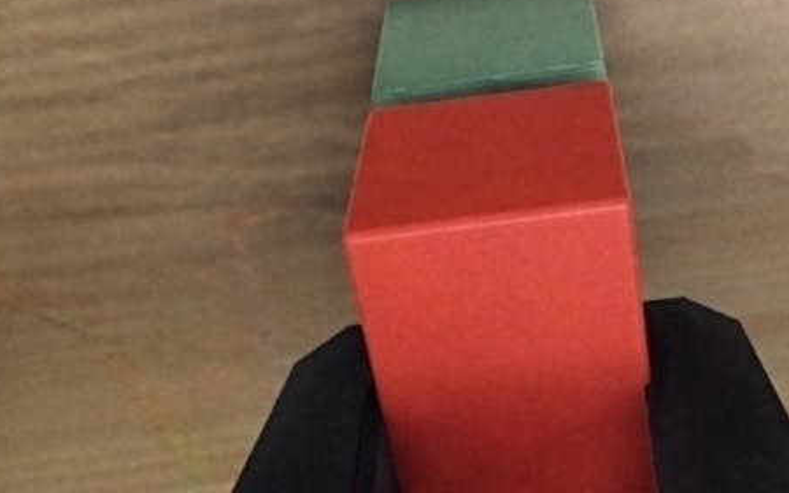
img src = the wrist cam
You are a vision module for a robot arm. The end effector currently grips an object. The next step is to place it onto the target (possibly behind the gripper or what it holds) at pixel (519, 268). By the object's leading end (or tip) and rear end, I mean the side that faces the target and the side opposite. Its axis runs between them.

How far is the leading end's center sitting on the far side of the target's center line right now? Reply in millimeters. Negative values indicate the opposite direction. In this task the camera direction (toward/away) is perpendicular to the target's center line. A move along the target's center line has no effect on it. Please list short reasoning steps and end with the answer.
Leading end at (520, 293), target at (519, 268)
Gap along the axis ≈ 5.7 mm
Pushed straight on, it lands at (519, 268)
Its miss has a component of 0.0 px away from the camera
Scale that way ≈ 5.99 px/mm
Offset = 0.0 / 5.99 = 0.0 mm
=> 0.0

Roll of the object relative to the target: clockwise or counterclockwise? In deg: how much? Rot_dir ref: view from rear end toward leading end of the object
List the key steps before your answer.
Across its leading end, its midline runs from (409, 307) to (631, 279)
Matched to the target, that would run from (409, 308) to (631, 278)
So it's rolled about 0°
=> 0°

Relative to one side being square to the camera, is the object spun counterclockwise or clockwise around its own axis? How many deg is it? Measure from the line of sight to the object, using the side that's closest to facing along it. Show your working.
Across its leading end, its midline runs from (409, 307) to (631, 279)
Square to the camera, that would run from (407, 296) to (632, 290)
So it's rolled about 7° counterclockwise
=> counterclockwise, 7°

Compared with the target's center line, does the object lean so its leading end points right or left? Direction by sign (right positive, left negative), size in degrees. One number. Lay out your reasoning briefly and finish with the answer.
Leading end at (520, 293)
20 mm back along its center line: (522, 390)
If it were straight, that would be at (525, 396)
The difference has a component of 2.3 px left
At about 8.43 px/mm, that's 2.3 / 8.43 = 0.3 mm
Its rear end leans asin(0.3 / 20) = 1° that way, so its leading end points right
=> +1

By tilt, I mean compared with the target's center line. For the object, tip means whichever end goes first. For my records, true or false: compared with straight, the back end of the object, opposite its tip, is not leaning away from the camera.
True

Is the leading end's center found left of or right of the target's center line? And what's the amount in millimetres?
left, 0.1 mm

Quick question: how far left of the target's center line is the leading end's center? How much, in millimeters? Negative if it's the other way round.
+0.1

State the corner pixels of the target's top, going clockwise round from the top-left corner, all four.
(366, 92), (607, 59), (650, 418), (445, 446)

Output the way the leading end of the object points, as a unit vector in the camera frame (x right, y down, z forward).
[-0.05, -0.42, 0.91]

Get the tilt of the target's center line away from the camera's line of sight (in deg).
36°

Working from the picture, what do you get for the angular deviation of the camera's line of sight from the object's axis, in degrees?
35°

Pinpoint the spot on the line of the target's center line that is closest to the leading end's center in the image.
(521, 293)

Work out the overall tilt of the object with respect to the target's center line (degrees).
2°
